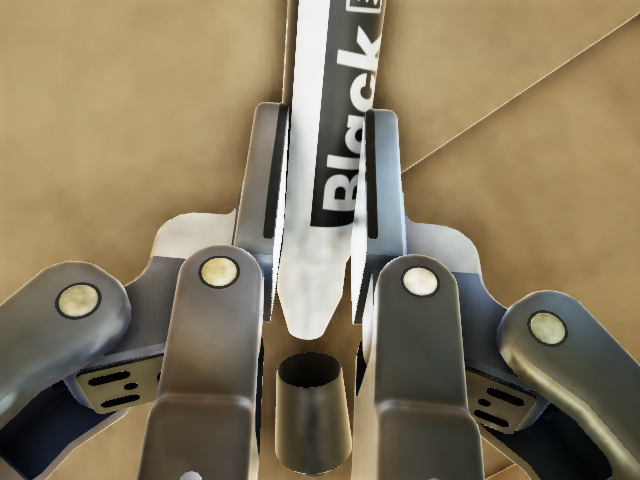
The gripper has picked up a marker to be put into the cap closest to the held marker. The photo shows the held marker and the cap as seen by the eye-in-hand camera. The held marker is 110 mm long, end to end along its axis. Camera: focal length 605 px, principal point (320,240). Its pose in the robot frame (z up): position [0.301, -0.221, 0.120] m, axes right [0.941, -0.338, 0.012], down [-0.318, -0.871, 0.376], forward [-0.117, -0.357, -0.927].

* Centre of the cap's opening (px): (309,370)
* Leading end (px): (306,330)
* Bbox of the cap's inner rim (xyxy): [278, 353, 340, 388]
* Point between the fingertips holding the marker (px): (322,144)
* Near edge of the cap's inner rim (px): (310,388)
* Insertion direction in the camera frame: [0.04, 0.93, 0.37]
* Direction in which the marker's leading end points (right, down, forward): [-0.09, 0.92, 0.38]
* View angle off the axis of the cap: 56.4°
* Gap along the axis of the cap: 11 mm
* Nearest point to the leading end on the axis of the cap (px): (306,329)
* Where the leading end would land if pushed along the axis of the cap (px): (308,370)
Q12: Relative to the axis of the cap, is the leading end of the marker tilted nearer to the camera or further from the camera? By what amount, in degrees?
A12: Further, 1.2°
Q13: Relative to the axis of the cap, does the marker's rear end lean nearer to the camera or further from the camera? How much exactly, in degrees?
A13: Nearer, 1.2°
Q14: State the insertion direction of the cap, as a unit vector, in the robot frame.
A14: [-0.30, -0.95, 0.01]
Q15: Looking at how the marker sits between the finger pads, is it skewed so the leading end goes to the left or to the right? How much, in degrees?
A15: Left, 0.2°
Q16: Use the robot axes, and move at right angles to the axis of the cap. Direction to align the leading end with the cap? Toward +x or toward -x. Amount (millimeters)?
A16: 0 mm
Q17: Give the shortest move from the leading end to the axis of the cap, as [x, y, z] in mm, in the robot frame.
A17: [0.2, -0.1, -0.4]
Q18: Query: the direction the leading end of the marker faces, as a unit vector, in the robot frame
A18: [-0.42, -0.91, -0.01]
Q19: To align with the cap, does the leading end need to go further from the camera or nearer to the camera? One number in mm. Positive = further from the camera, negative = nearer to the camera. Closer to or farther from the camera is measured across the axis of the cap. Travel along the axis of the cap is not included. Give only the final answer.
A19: 0
